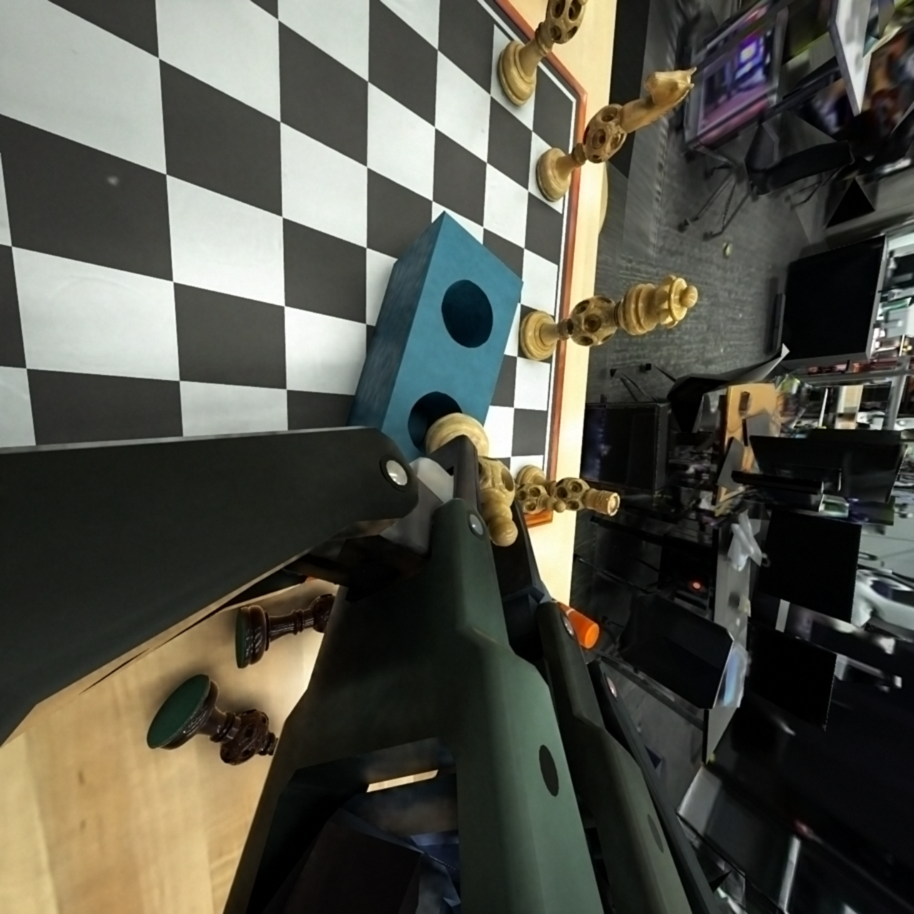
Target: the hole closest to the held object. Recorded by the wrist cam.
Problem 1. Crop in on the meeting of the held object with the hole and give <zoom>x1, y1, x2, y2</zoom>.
<zoom>370, 340, 740, 710</zoom>
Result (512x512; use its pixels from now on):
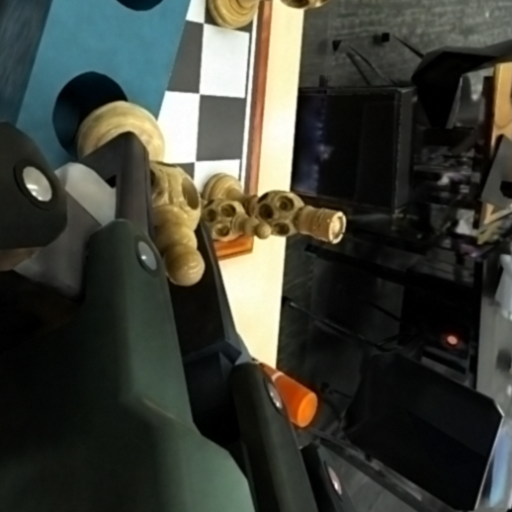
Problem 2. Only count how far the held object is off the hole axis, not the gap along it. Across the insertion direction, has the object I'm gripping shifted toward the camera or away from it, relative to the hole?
It has shifted away from the camera.
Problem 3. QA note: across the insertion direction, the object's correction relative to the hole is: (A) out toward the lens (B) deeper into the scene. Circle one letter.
A
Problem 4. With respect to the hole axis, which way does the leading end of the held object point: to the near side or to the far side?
far side
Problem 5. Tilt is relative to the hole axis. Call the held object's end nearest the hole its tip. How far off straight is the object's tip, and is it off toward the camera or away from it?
22°, away from the camera
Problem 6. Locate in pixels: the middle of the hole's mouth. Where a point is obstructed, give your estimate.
(93, 117)
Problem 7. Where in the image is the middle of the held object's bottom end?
(118, 144)
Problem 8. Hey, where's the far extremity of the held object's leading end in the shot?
(159, 152)
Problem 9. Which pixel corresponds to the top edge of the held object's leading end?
(125, 100)
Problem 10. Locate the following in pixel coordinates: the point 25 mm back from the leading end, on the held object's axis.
(134, 174)
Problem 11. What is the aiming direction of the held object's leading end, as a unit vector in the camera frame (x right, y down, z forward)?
[-0.18, -0.37, 0.91]
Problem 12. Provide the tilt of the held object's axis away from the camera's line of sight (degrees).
22
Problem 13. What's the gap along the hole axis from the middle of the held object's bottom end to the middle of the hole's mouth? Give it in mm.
7.6 mm
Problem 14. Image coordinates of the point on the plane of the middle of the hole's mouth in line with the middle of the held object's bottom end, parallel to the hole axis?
(105, 142)
